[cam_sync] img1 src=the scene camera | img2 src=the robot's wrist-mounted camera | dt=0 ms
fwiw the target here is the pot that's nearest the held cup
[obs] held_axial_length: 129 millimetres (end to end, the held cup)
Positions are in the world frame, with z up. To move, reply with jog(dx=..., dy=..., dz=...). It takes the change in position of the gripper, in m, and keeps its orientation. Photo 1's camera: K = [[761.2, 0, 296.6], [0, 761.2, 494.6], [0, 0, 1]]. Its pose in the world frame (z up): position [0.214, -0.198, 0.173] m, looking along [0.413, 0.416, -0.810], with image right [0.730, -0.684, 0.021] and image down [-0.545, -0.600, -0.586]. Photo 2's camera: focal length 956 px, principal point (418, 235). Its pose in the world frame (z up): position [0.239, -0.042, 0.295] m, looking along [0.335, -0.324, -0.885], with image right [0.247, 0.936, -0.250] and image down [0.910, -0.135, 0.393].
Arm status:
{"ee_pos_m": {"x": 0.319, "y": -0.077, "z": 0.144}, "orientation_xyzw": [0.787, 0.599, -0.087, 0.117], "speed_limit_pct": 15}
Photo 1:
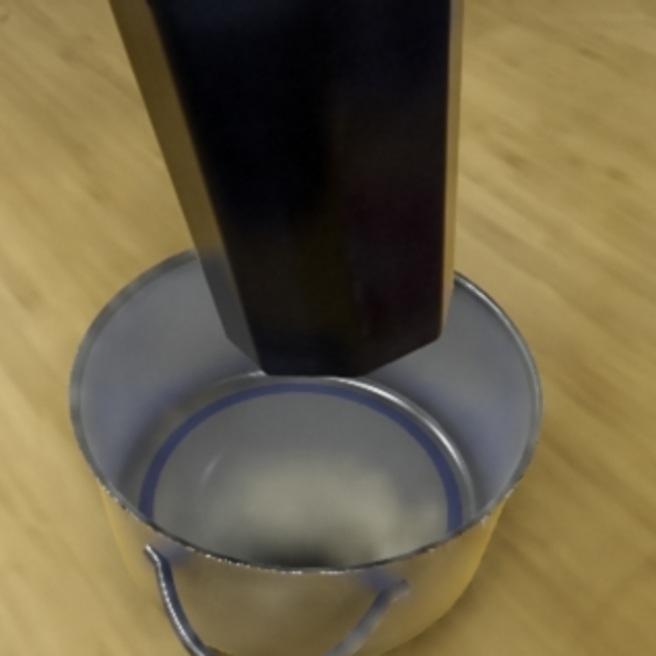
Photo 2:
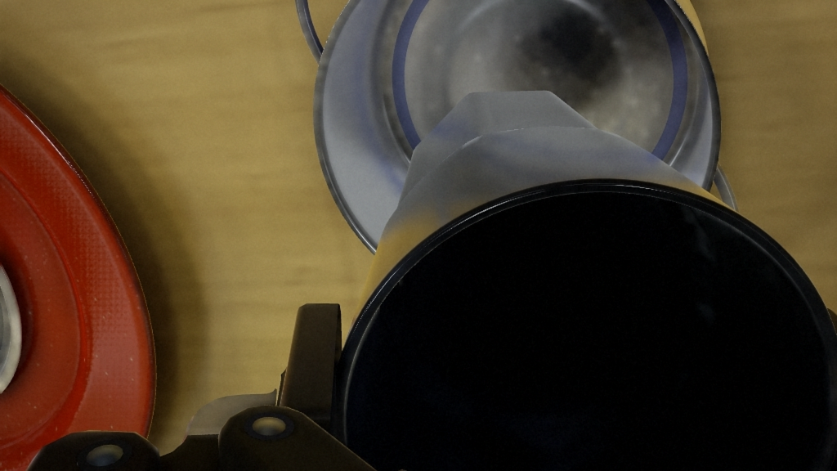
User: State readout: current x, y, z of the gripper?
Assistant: {"x": 0.319, "y": -0.077, "z": 0.144}

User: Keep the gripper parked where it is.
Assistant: jog(dx=0.000, dy=0.000, dz=0.000)

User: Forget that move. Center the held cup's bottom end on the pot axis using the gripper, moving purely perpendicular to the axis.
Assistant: jog(dx=-0.011, dy=0.000, dz=0.000)
